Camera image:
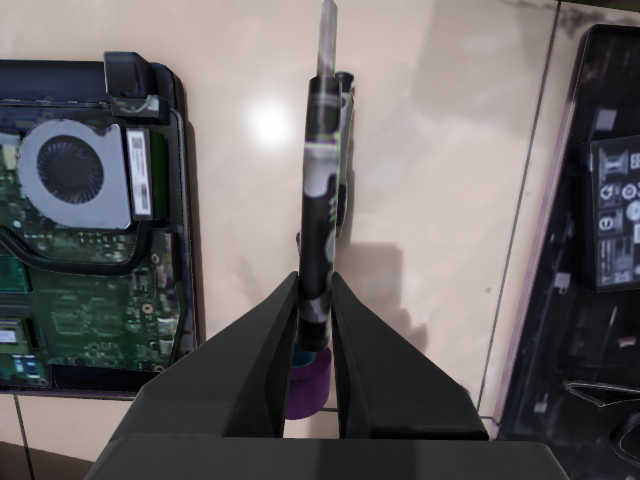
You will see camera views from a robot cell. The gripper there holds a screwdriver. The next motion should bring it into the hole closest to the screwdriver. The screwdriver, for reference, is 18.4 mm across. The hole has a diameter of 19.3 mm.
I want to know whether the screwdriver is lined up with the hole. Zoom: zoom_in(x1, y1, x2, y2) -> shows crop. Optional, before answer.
zoom_in(220, 220, 430, 430)
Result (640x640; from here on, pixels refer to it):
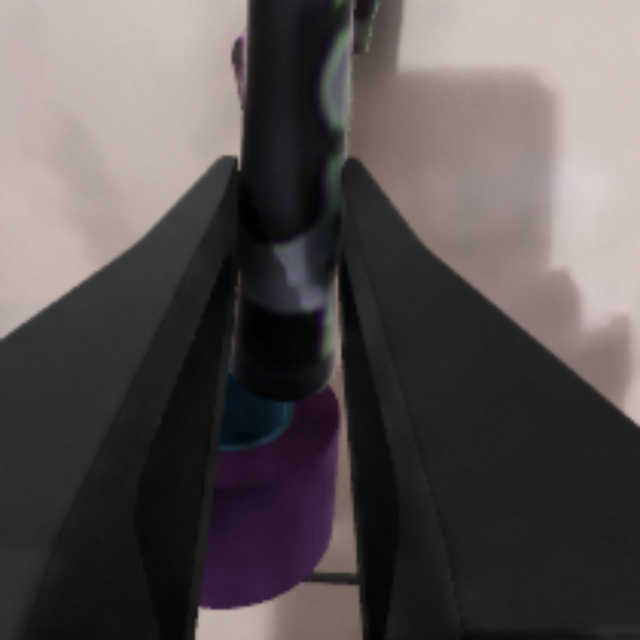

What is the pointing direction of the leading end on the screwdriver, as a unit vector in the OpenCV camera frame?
[-0.05, 0.95, 0.32]

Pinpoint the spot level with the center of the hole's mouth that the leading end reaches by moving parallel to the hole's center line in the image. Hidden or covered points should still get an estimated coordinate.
(281, 410)

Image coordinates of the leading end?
(283, 367)

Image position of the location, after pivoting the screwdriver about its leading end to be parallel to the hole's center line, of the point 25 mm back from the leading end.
(291, 232)

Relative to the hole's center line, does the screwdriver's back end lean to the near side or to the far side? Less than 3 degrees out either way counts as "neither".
near side

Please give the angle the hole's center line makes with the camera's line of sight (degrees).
54 degrees

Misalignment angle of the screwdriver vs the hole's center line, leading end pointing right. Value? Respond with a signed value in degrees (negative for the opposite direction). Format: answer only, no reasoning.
+1

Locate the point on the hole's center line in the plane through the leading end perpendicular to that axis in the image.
(233, 363)

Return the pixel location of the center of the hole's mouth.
(232, 405)

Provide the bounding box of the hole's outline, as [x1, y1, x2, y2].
[176, 372, 286, 444]

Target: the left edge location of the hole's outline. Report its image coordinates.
(176, 404)
